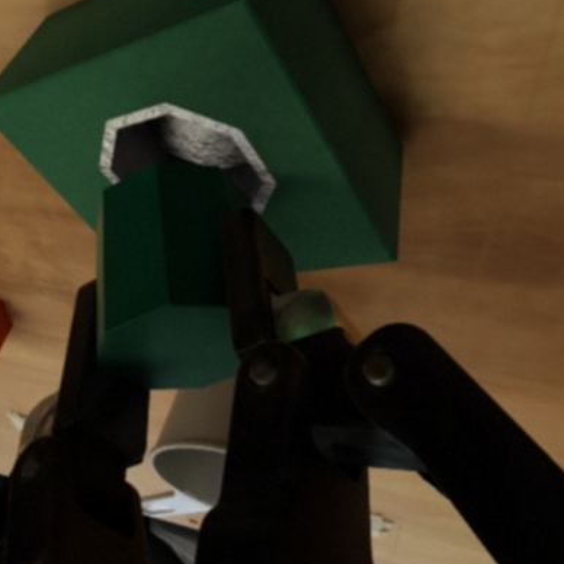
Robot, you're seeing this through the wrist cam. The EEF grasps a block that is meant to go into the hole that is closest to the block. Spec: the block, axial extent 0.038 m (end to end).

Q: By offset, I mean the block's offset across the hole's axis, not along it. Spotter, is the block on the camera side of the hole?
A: No

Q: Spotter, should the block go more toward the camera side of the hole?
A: Yes

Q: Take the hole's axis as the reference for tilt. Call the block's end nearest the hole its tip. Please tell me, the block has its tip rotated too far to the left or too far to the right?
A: Too far to the left.

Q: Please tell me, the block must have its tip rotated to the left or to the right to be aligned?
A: To the right.

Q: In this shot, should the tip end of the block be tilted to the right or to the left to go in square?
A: It should be tilted to the right.
